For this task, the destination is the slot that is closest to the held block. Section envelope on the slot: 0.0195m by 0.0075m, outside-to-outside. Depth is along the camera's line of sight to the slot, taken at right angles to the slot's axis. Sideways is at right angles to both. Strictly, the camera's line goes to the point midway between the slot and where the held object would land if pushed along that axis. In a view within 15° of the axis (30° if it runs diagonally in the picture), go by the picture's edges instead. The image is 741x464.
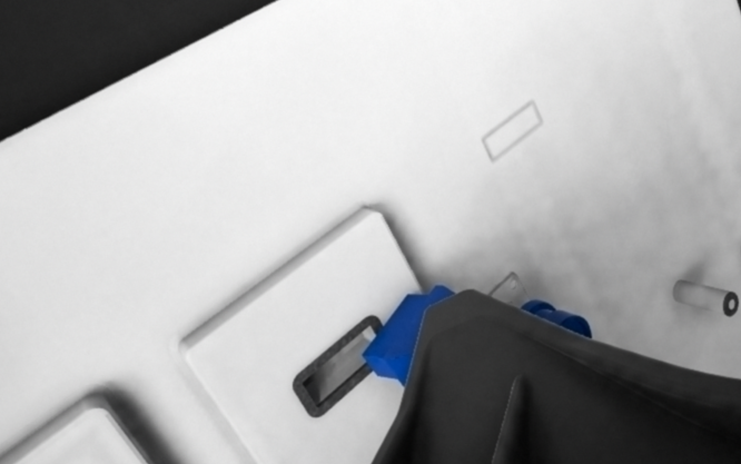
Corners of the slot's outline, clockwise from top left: (301, 382), (371, 323), (385, 349), (317, 408)
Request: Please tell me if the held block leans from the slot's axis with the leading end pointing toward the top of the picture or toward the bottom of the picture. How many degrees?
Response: 15° down
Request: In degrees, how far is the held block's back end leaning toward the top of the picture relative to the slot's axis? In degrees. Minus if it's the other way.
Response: 15
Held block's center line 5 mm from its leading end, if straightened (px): (404, 340)
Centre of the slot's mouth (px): (345, 365)
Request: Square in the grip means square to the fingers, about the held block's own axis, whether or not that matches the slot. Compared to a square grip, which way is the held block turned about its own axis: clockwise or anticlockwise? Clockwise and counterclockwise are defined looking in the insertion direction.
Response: Clockwise
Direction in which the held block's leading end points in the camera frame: [-0.69, 0.16, 0.71]
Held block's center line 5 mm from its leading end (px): (407, 335)
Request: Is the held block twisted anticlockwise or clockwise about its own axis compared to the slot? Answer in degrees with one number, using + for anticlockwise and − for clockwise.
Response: 5
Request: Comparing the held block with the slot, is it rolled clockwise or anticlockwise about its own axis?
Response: Anticlockwise
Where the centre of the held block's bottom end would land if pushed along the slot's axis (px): (386, 330)
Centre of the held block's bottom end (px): (393, 333)
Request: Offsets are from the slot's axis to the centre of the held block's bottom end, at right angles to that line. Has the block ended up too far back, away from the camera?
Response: Yes
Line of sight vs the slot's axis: 33°
